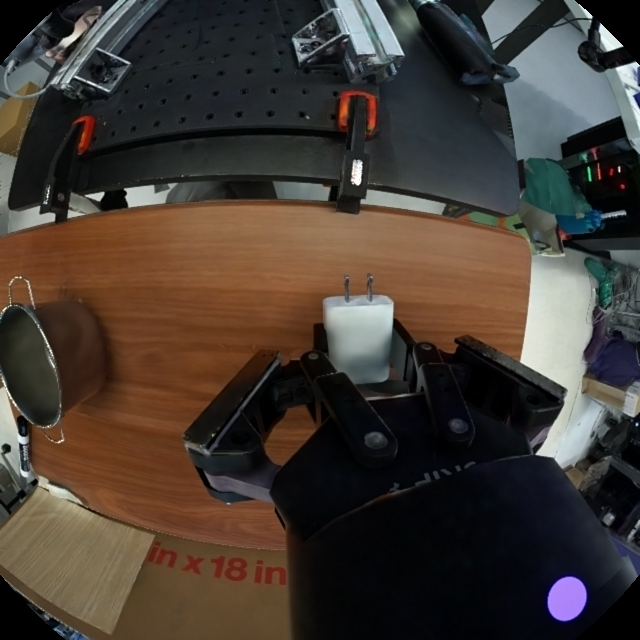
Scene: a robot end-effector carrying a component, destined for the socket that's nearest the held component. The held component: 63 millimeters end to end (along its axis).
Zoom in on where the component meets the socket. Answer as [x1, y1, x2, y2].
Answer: [240, 240, 460, 460]
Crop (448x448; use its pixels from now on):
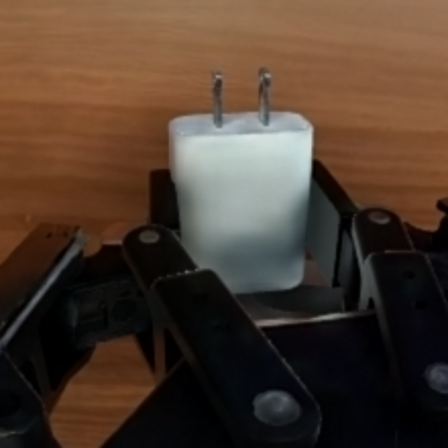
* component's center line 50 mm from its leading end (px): [239, 113]
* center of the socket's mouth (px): [315, 298]
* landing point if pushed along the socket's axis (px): [236, 287]
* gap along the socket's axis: 4.4 mm
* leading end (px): [238, 274]

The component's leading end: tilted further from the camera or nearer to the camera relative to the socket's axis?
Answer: further

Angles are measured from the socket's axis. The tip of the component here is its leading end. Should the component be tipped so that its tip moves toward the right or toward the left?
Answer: Its tip should move toward the left.

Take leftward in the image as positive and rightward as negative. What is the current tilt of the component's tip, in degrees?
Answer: -6°
